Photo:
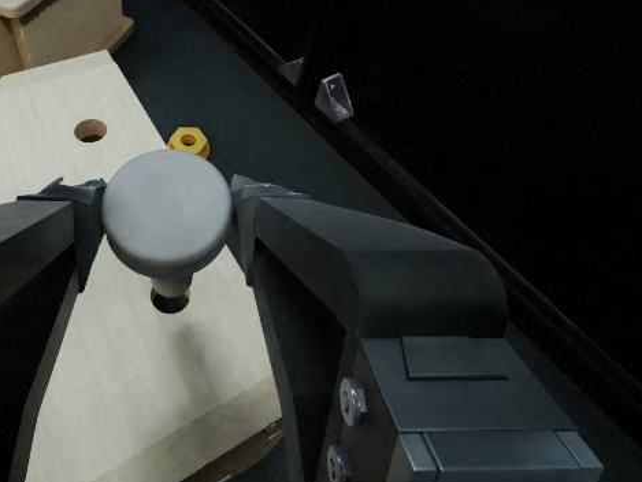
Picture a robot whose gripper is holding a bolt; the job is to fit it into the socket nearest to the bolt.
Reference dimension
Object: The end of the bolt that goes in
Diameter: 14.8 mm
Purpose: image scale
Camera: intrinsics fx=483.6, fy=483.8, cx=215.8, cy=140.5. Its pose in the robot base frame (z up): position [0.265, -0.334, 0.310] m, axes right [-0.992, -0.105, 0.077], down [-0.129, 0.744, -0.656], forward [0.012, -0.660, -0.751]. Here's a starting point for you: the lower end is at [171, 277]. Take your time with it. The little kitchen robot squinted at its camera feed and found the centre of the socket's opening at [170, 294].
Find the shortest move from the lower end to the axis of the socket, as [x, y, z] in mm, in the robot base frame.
[1.0, -4.1, 0.0]

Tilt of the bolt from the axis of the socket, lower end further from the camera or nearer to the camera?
further

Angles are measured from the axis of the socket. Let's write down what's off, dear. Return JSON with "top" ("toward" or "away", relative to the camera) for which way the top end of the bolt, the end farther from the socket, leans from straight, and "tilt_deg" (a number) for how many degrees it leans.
{"top": "toward", "tilt_deg": 5}

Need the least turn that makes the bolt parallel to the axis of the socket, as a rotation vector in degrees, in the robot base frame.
[6, -1, 0]

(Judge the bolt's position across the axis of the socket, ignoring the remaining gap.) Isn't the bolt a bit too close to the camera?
Yes

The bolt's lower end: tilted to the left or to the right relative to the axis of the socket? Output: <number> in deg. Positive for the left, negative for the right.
-1

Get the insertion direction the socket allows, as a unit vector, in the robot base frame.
[0.00, 0.00, -1.00]

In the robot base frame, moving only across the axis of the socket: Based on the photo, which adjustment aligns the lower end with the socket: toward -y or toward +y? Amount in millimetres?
4 mm -y
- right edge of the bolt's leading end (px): [192, 276]
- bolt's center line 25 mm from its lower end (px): [170, 248]
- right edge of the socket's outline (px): [190, 293]
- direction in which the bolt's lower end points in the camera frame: [-0.05, 0.58, 0.81]
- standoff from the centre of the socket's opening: 24 mm
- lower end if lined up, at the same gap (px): [170, 266]
